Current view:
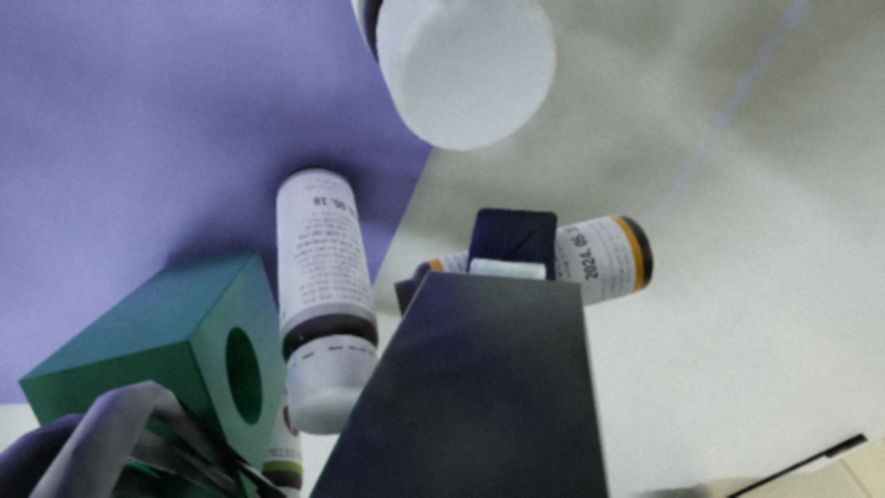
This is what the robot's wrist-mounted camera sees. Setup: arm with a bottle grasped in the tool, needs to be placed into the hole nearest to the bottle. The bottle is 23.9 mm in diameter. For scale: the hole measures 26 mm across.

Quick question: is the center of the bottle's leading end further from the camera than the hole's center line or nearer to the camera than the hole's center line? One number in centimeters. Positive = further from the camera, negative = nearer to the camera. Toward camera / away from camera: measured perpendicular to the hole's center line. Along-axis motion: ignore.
0.16
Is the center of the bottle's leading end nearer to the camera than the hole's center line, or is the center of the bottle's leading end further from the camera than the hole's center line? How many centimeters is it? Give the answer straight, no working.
0.16 cm further
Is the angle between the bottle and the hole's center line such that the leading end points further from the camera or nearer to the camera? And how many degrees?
1° nearer
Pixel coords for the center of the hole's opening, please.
(245, 374)
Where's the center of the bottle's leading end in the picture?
(400, 310)
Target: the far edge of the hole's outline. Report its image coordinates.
(259, 370)
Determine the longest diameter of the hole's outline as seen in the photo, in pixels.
100
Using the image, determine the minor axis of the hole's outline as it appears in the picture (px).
33
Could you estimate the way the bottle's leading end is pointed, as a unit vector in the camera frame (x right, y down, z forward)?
[-0.97, 0.23, -0.12]
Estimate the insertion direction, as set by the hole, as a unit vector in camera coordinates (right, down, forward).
[-0.97, 0.23, -0.11]
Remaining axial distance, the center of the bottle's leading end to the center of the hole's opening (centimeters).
4.30 cm
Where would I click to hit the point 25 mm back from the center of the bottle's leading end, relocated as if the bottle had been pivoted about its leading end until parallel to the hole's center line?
(487, 289)
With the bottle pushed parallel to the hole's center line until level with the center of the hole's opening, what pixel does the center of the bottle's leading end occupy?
(242, 350)
